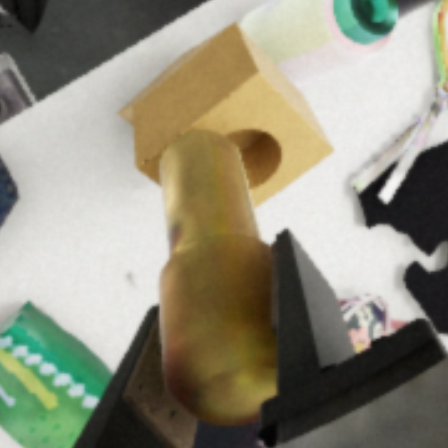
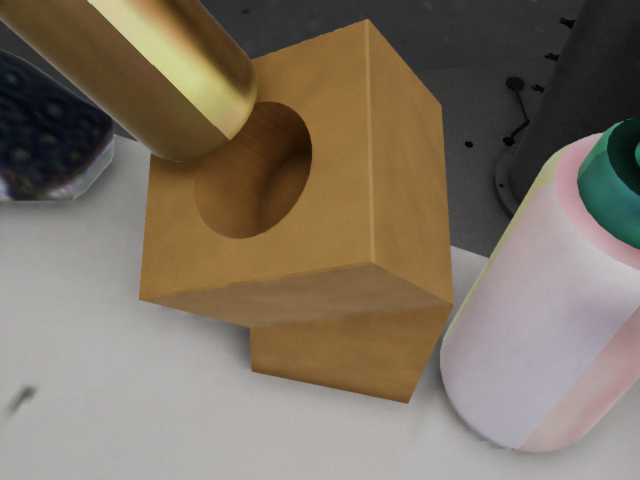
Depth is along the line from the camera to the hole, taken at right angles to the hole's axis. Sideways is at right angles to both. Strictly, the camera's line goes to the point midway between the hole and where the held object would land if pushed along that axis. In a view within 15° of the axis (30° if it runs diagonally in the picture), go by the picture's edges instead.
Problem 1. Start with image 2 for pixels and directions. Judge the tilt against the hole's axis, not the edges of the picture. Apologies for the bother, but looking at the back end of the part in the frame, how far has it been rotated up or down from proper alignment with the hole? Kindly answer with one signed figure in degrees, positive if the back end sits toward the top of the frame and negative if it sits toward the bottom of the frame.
+10°
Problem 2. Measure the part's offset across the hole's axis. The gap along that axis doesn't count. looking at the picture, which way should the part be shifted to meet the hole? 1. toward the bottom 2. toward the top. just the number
1
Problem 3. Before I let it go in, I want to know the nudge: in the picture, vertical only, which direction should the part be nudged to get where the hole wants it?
Down
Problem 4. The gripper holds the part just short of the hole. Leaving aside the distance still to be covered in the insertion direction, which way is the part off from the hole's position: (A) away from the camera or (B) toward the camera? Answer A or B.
A
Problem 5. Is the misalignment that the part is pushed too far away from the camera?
Yes
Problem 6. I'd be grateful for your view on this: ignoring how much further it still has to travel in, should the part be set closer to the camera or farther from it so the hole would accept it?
closer
